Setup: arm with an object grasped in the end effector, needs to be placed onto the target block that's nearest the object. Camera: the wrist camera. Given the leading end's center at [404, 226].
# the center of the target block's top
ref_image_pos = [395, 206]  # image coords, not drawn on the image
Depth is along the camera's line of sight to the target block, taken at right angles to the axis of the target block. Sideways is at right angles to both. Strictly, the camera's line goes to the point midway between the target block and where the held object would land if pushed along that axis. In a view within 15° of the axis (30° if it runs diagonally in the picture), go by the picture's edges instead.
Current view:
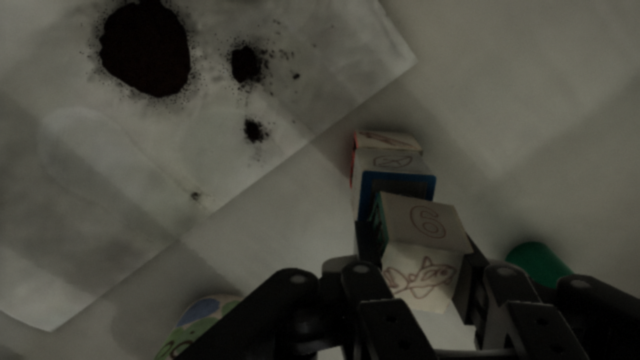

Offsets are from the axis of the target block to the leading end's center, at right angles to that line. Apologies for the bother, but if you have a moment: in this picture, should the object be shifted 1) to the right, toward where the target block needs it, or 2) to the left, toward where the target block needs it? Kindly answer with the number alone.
2
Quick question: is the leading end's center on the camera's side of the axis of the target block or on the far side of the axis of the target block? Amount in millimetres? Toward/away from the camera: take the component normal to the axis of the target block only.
Far side, 8.0 mm
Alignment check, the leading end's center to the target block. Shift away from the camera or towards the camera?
Towards
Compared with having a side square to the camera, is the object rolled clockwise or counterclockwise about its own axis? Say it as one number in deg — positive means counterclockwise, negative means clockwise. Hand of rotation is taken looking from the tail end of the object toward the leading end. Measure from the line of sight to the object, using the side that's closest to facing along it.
-30
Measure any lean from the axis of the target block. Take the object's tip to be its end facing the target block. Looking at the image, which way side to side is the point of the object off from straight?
Right
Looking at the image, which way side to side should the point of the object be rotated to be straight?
Left
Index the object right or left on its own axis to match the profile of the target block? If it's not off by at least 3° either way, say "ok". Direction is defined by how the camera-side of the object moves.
Left
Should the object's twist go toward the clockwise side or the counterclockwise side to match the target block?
counterclockwise
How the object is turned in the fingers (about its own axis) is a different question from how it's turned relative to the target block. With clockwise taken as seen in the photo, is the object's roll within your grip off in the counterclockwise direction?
No
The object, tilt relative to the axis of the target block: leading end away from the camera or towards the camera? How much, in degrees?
Towards, 8°
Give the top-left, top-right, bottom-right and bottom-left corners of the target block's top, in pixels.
[362, 170], [438, 175], [425, 240], [354, 235]
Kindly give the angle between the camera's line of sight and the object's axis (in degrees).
39°
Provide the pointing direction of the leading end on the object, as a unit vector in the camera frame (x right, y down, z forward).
[0.01, -0.52, 0.85]
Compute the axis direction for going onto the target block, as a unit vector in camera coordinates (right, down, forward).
[0.00, -0.38, 0.92]
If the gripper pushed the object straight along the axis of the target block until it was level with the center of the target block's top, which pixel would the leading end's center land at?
[402, 222]
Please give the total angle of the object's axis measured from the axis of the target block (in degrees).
9°
